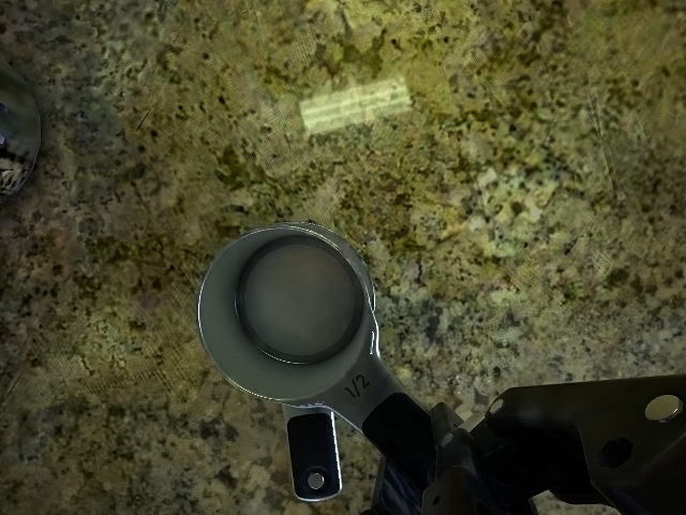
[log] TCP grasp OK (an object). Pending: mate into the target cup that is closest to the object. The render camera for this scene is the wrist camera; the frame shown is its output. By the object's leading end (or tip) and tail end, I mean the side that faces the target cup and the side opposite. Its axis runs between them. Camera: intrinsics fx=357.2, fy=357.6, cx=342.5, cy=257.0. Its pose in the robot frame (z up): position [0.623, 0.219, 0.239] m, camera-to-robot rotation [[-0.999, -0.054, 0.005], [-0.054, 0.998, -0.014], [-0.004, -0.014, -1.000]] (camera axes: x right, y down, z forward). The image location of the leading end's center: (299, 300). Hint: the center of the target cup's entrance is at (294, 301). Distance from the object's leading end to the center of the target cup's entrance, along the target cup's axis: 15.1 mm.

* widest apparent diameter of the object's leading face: 133 px
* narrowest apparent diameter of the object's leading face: 129 px
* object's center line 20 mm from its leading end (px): (289, 308)
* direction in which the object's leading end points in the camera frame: [0.09, -0.06, 0.99]
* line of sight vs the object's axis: 16 degrees
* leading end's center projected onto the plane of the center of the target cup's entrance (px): (302, 297)

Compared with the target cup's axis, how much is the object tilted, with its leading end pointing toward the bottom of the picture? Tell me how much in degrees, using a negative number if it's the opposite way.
-4

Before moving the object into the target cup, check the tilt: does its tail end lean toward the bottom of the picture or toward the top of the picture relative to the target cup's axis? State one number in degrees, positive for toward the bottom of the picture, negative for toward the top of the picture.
4

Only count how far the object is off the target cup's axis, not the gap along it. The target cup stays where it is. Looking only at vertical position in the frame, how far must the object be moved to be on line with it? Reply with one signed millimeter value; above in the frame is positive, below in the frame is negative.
-2.4 mm

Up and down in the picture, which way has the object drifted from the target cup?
Up

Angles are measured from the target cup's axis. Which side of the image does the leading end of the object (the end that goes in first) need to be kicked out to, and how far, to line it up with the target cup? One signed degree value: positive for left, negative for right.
5°

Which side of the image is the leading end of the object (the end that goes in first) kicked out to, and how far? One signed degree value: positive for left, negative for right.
-5°

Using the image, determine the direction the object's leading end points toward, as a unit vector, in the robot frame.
[-0.08, -0.08, -0.99]

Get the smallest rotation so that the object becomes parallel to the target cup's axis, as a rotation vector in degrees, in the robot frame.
[5, -5, 0]

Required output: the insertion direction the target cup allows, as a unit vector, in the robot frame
[0.00, 0.00, -1.00]
